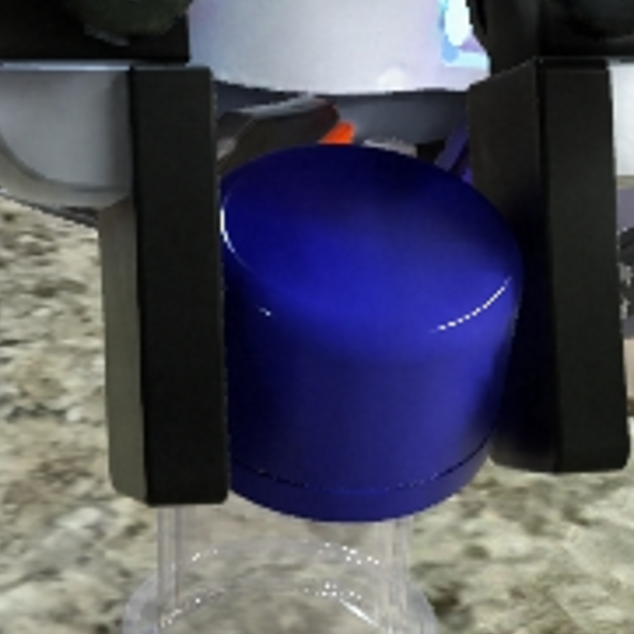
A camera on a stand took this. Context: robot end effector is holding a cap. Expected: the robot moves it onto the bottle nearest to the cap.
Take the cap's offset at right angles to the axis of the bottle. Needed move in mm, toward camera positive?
-2 mm
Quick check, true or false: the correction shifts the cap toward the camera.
False
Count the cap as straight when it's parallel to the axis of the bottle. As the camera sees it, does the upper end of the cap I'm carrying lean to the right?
Yes
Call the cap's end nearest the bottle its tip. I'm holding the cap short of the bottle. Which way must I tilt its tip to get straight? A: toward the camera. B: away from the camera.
A
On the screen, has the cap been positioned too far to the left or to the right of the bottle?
It has been positioned too far to the right.
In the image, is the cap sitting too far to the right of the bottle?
Yes
